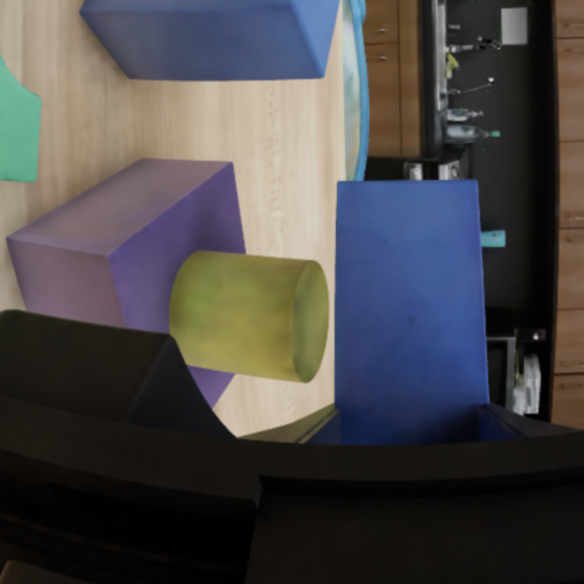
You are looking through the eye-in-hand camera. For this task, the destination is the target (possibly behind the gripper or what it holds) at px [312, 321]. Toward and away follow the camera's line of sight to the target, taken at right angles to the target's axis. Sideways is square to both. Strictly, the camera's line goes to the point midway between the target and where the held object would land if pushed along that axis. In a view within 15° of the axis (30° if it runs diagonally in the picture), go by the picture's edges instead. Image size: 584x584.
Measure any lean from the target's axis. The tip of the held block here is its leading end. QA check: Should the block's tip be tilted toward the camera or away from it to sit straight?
The tip should be tilted 9° away from the camera.
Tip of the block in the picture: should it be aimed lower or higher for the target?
higher
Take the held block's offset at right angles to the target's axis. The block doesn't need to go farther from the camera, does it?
No, it doesn't.
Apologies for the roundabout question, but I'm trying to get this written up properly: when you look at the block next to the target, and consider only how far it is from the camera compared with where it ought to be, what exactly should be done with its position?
Move it closer to the camera
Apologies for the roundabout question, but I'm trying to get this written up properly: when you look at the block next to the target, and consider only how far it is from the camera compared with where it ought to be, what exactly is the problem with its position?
It's too far from the camera
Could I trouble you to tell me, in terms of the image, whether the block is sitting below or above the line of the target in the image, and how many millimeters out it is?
Below, 2.1 mm
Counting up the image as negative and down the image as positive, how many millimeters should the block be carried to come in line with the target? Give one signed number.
-2.1 mm
